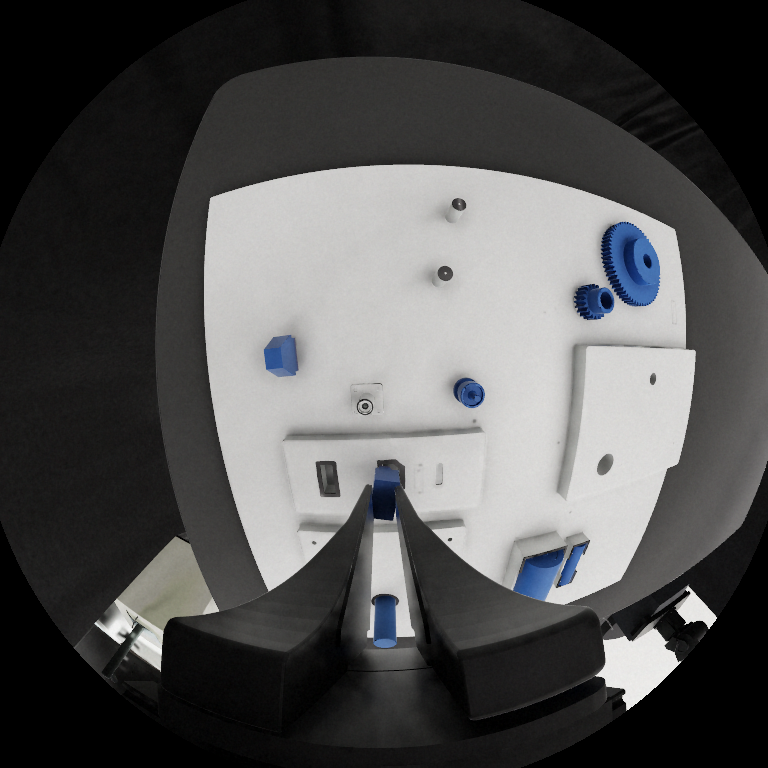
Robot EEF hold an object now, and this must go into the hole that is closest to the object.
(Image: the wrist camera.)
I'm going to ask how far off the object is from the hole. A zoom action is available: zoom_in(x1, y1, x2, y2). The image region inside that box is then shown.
zoom_in(340, 430, 440, 530)
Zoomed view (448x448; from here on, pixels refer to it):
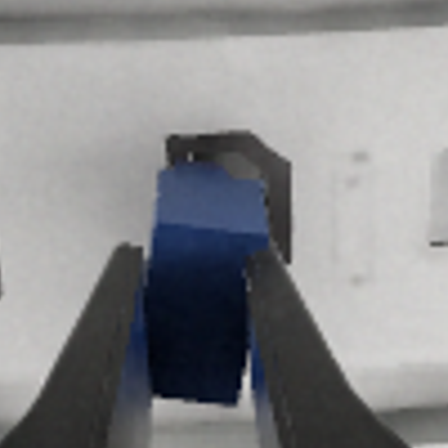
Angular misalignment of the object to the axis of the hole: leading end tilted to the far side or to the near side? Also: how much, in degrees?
far side, 6.6°
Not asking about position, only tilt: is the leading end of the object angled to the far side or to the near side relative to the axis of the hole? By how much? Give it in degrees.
far side, 6.6°
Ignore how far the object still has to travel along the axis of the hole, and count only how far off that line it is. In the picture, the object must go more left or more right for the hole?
More right
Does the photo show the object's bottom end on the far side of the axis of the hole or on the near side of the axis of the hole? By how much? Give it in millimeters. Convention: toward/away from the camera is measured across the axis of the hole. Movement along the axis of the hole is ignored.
near side, 0.1 mm
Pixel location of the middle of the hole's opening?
x=230, y=216
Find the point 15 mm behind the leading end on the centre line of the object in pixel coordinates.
x=197, y=271
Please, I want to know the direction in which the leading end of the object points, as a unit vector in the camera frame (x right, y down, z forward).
[-0.01, -0.05, 1.00]
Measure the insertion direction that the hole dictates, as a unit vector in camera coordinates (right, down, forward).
[0.01, -0.17, 0.99]
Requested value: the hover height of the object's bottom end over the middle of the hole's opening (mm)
2.0 mm
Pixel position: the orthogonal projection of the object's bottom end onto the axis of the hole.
x=230, y=223
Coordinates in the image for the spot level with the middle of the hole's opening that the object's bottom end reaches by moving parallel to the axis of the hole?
x=196, y=215
